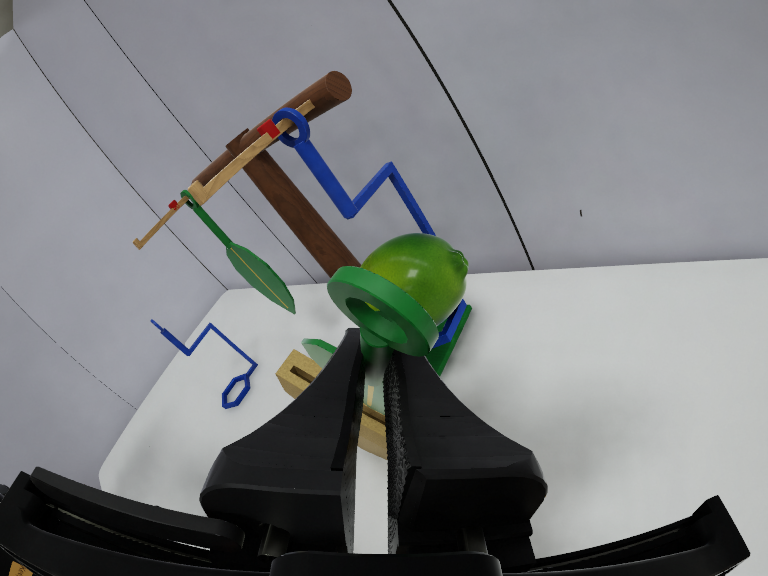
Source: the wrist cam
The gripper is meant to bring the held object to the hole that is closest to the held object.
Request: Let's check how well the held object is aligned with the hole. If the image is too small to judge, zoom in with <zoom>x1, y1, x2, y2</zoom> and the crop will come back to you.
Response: <zoom>290, 250, 480, 440</zoom>
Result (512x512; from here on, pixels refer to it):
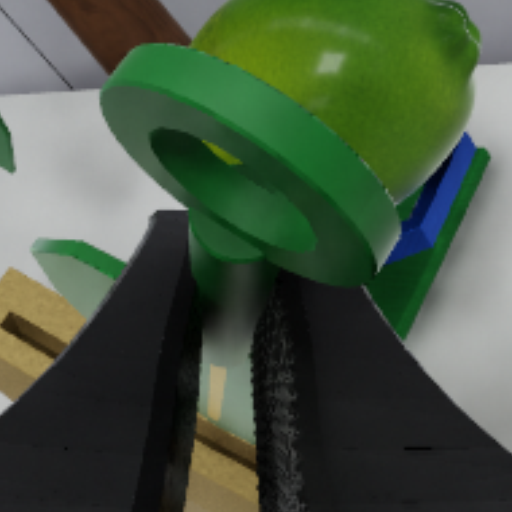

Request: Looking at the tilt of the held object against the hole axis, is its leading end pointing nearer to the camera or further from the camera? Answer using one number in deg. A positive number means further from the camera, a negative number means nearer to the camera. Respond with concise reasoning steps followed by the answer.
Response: If it were straight, the held object would be seen about 18° from end-on
It's seen about 6° from end-on
Its back end leans 18 - 6 = 12° nearer to the camera, so its leading end points further from the camera
Answer: 12

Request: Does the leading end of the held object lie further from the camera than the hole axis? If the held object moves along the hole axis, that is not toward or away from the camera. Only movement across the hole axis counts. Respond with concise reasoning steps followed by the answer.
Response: Leading end at (216, 419), hole at (214, 438)
Gap along the axis ≈ 8.3 mm
Pushed straight in, it lands at (216, 429)
Its miss has a component of 9.4 px further from the camera
Scale that way ≈ 3.73 px/mm
Offset = 9.4 / 3.73 = 2.5 mm
Answer: Yes

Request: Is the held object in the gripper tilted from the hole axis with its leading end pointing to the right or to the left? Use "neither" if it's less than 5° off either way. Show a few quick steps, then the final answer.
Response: Leading end at (216, 419)
50 mm back along its center line: (219, 393)
If it were straight, that would be at (218, 342)
The difference has a component of 2.2 px to the right
At about 5.02 px/mm, that's 2.2 / 5.02 = 0.4 mm
Its back end leans asin(0.4 / 50) = 0° that way
Answer: neither

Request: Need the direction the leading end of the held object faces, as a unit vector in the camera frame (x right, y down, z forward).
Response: [-0.05, 0.40, 0.91]

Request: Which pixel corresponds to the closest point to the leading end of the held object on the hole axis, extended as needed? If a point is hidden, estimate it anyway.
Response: (215, 428)
